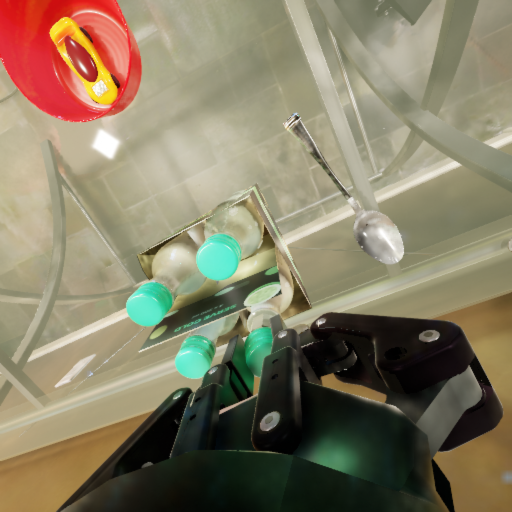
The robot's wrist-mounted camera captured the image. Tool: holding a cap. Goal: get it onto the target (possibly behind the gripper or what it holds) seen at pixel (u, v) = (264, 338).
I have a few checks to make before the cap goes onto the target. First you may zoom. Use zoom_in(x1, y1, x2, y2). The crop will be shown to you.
zoom_in(190, 290, 290, 390)
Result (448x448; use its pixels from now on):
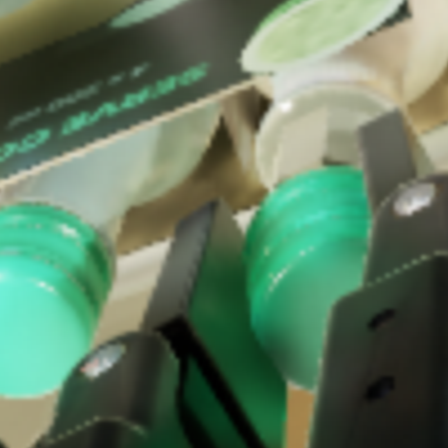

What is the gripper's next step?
Tilt the cap's back end 9° left and 4° away from the camera, pivoting on its leading end. Then guide it straight on.

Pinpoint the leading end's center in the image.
(332, 242)

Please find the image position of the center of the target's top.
(333, 217)

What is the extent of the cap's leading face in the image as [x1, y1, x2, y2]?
[243, 164, 420, 317]

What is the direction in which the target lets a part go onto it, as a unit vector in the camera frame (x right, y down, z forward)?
[0.07, -0.35, 0.94]

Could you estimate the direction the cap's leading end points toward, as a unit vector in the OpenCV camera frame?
[-0.09, -0.28, 0.96]

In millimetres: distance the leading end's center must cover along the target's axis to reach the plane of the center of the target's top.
5.1 mm

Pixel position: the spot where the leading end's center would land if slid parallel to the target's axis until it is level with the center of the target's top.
(333, 219)

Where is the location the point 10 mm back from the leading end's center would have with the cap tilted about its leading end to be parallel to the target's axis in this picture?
(329, 292)
